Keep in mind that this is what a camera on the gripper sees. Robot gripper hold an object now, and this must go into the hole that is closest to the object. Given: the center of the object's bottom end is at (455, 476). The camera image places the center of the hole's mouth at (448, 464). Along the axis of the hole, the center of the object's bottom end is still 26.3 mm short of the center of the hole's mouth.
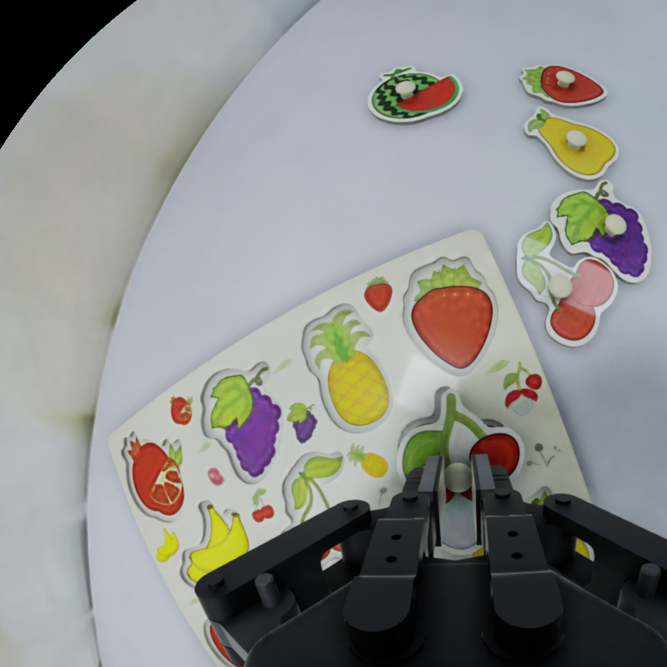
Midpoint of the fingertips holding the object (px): (458, 483)
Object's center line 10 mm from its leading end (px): (454, 483)
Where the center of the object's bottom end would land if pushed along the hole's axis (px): (456, 466)
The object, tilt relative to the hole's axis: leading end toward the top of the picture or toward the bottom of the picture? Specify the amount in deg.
Up, 6°
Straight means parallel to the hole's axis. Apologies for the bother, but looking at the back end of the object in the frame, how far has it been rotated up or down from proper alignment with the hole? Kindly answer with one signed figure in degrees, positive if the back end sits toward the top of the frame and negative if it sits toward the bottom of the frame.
-6°
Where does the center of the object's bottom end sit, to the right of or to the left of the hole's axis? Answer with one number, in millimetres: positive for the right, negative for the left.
3.9
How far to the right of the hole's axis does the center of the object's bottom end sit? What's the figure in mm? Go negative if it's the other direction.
3.9
